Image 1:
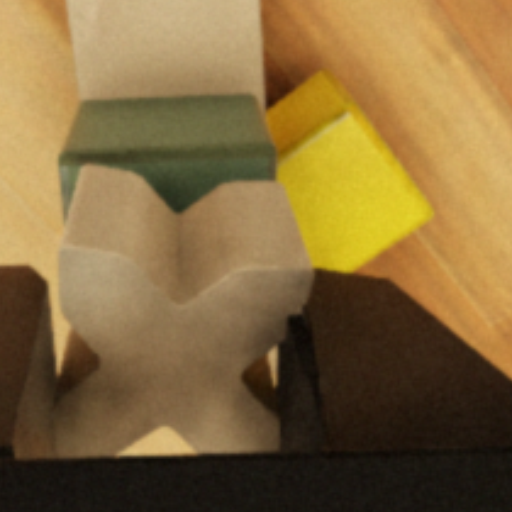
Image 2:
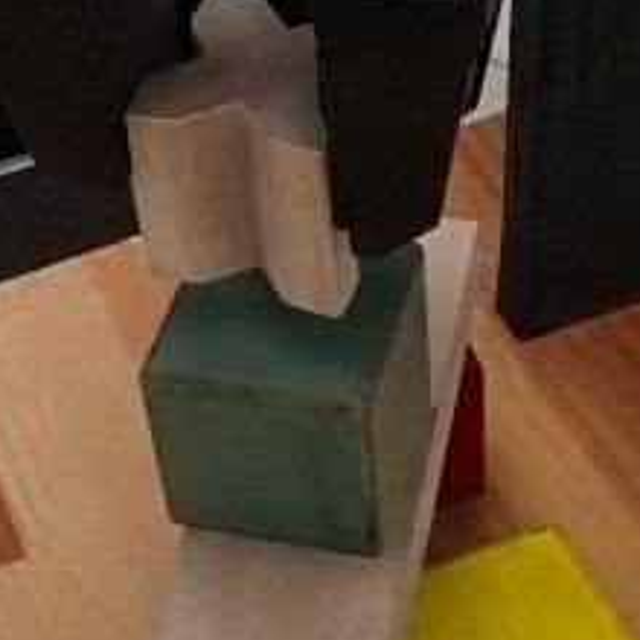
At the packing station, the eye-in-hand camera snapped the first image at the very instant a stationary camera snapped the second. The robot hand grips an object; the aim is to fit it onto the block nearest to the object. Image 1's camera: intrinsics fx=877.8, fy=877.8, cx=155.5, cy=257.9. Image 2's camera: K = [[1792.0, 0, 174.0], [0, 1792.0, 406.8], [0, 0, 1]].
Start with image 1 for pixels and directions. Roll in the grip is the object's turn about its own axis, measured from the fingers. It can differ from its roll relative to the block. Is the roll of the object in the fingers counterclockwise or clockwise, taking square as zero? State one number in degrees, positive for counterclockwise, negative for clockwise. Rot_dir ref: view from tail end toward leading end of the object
-8
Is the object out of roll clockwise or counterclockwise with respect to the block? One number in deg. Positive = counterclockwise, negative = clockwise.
-8
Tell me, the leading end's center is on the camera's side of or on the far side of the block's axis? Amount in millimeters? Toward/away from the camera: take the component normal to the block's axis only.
Camera's side, 3.0 mm
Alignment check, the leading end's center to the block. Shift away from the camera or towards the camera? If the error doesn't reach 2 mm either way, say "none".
Away
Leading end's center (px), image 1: (172, 265)
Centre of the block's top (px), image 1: (170, 254)
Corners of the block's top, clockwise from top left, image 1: (55, 154), (279, 145), (275, 346), (74, 352)
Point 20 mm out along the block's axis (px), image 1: (172, 326)
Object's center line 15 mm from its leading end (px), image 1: (173, 323)
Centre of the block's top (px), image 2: (282, 305)
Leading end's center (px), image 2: (284, 230)
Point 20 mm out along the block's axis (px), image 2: (268, 181)
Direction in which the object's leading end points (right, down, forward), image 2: [0.13, 0.67, 0.73]
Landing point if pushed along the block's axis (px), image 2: (290, 288)
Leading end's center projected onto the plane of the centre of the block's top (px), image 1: (171, 234)
